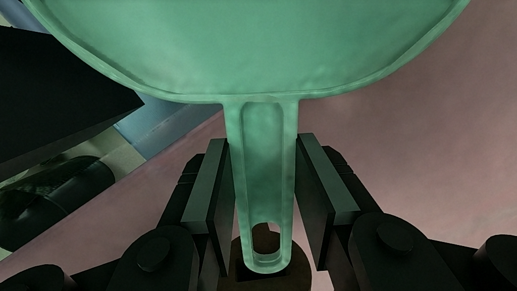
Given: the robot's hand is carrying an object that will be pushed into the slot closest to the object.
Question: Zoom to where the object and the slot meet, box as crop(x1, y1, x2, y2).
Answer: crop(150, 41, 400, 291)
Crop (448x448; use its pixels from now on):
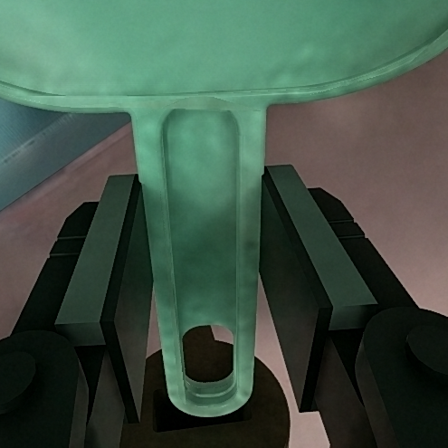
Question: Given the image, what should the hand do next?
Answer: Twist the object 4° anticlockwise, as seen from its rear end. Move the object 2.7 mm to the left and 2.2 mm further from the camera. Then guide it straight in.
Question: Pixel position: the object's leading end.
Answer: (210, 404)
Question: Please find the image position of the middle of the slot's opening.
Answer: (200, 404)
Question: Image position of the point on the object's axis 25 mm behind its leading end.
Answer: (207, 333)
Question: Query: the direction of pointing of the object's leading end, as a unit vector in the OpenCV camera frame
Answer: [0.05, 0.92, 0.39]
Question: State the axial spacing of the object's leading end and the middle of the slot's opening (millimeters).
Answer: 2.5
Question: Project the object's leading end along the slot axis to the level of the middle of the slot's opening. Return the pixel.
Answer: (210, 411)
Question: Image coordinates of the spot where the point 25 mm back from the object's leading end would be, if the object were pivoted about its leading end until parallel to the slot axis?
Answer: (208, 331)
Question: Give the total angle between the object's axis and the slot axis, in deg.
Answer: 1
